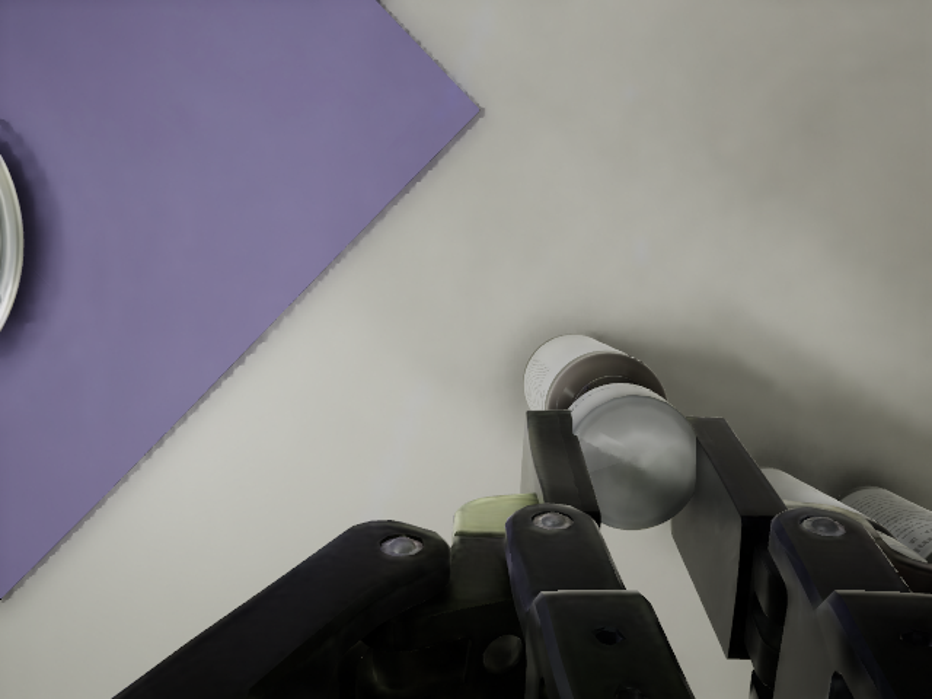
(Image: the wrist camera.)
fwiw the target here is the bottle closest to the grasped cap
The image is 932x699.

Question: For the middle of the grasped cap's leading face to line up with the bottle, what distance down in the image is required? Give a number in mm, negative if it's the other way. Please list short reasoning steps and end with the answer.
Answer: Leading end at (619, 447), bottle at (616, 420)
Gap along the axis ≈ 23.9 mm
Pushed straight on, it lands at (596, 426)
Its miss has a component of 5.1 px down in the image
Scale that way ≈ 5.32 px/mm
Offset = 5.1 / 5.32 = 1.0 mm
Final answer: -1.0

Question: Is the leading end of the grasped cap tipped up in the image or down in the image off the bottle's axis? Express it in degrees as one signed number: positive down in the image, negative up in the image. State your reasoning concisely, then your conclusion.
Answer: Leading end at (619, 447)
10 mm back along its center line: (630, 459)
If it were straight, that would be at (630, 458)
The difference has a component of 1.6 px down in the image
At about 6.4 px/mm, that's 1.6 / 6.4 = 0.2 mm
Its tail end leans asin(0.2 / 10) = 1° that way, so its leading end points up in the image
Final answer: -1
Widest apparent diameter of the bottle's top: 86 px
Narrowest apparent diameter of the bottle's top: 84 px
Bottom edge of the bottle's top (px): (616, 463)
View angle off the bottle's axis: 13°
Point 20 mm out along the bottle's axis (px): (637, 437)
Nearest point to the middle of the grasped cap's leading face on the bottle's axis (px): (641, 441)
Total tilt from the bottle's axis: 1°
